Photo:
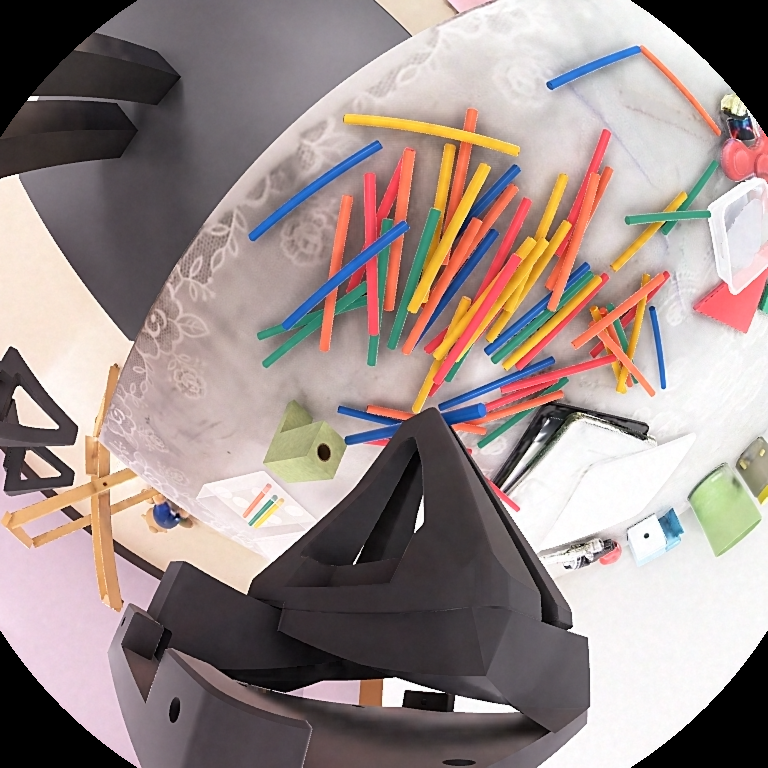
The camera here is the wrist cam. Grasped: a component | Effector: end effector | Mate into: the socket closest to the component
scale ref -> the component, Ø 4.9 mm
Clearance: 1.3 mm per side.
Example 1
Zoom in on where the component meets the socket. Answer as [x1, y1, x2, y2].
[300, 390, 400, 490]
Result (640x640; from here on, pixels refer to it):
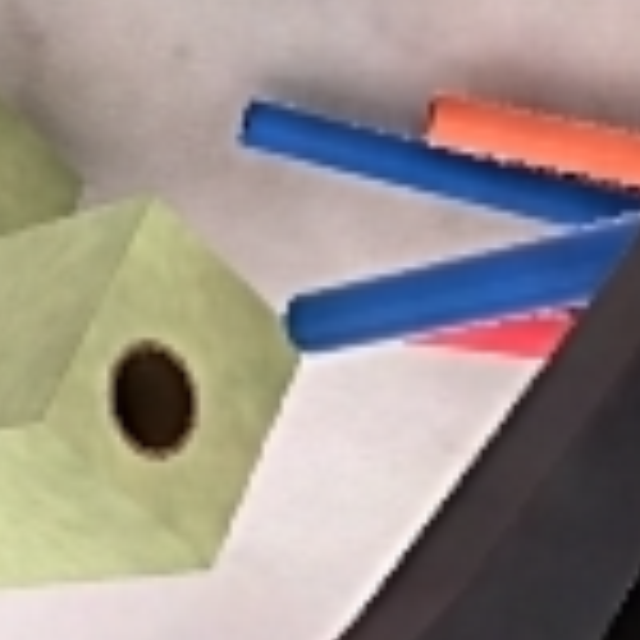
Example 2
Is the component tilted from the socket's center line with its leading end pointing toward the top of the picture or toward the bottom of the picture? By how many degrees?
up, 1°
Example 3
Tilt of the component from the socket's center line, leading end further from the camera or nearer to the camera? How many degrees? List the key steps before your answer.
If it were straight, the component would be seen about 46° from end-on
It's seen about 35° from end-on
Its back end leans 46 - 35 = 11° nearer to the camera, so its leading end points further from the camera
Answer: further, 11°
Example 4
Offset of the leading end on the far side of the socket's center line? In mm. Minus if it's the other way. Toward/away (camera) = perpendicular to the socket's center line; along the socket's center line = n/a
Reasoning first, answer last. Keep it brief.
Leading end at (307, 324), socket at (153, 399)
Gap along the axis ≈ 3.3 mm
Pushed straight in, it lands at (276, 331)
Its miss has a component of 134.7 px further from the camera
Scale that way ≈ 9.79 px/mm
Offset = 134.7 / 9.79 = 13.8 mm
Answer: 13.8
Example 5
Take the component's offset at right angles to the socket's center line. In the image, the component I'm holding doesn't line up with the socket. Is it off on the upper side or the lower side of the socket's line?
upper
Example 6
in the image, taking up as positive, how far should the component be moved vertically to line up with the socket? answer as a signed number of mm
-3.1 mm
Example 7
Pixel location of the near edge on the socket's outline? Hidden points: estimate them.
(114, 407)
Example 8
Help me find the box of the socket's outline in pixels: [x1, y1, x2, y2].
[113, 348, 192, 451]
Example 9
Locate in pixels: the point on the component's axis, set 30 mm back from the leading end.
(569, 268)
